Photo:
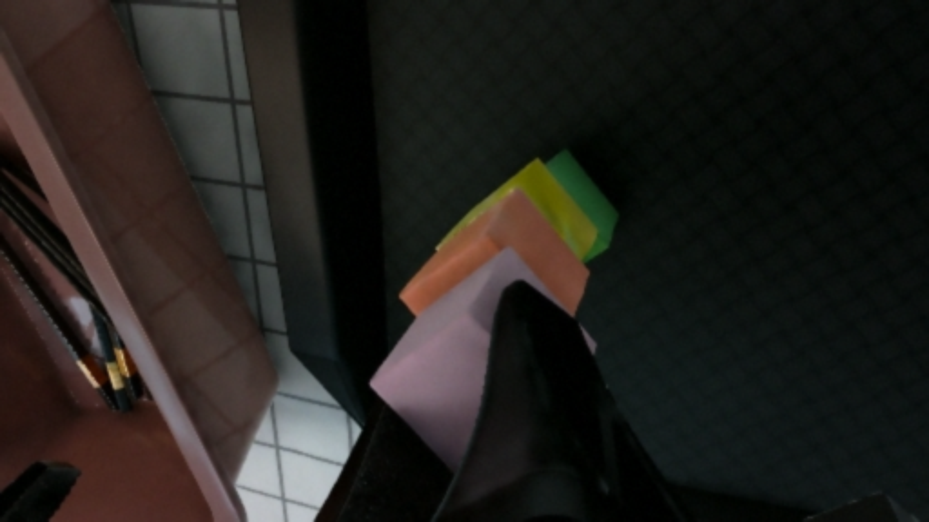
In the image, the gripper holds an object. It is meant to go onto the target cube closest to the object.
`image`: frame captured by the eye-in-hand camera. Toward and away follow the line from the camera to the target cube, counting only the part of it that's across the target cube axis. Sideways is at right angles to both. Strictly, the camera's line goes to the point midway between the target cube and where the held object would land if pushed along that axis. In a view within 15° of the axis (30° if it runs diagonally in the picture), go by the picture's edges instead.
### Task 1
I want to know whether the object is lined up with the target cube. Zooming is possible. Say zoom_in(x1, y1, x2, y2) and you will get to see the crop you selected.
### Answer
zoom_in(320, 110, 700, 490)
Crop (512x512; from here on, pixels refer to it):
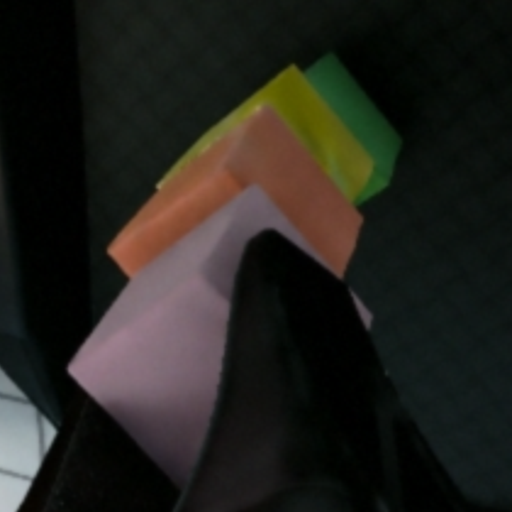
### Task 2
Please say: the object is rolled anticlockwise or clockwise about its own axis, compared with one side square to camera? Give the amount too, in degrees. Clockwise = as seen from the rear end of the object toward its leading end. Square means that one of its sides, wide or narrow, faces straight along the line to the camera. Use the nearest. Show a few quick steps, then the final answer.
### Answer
Across its leading end, its midline runs from [192, 229] to [307, 356]
Square to the camera, that would run from [172, 254] to [329, 333]
So it's rolled about 25° clockwise
Final answer: 25° clockwise
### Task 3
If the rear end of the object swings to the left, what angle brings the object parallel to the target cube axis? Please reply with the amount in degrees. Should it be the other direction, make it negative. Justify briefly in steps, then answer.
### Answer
Leading end at [250, 293]
30 mm back along its center line: [205, 384]
If it were straight, that would be at [202, 383]
The difference has a component of 3.0 px to the right
At about 6.06 px/mm, that's 3.0 / 6.06 = 0.5 mm
Its rear end leans asin(0.5 / 30) = 1° that way, so its leading end points to the left
Final answer: 1
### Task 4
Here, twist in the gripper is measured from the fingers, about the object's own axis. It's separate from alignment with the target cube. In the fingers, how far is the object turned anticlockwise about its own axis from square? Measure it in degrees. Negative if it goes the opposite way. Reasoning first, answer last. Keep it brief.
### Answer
Across its leading end, its midline runs from [192, 229] to [307, 356]
Square in the fingers, that would run from [192, 228] to [306, 356]
So it's rolled about 0°
Final answer: 0
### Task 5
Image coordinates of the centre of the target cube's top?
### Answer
[216, 274]
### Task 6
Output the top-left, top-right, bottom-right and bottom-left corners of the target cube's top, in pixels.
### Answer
[102, 251], [221, 160], [338, 298], [212, 375]
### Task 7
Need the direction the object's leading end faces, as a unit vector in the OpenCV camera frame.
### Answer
[0.30, -0.42, 0.86]
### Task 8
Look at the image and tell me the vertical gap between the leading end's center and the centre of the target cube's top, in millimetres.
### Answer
2.6
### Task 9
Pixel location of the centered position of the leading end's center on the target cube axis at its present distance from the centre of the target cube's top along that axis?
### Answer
[212, 281]
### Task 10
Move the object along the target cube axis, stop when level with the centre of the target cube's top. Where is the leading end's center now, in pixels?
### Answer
[253, 286]
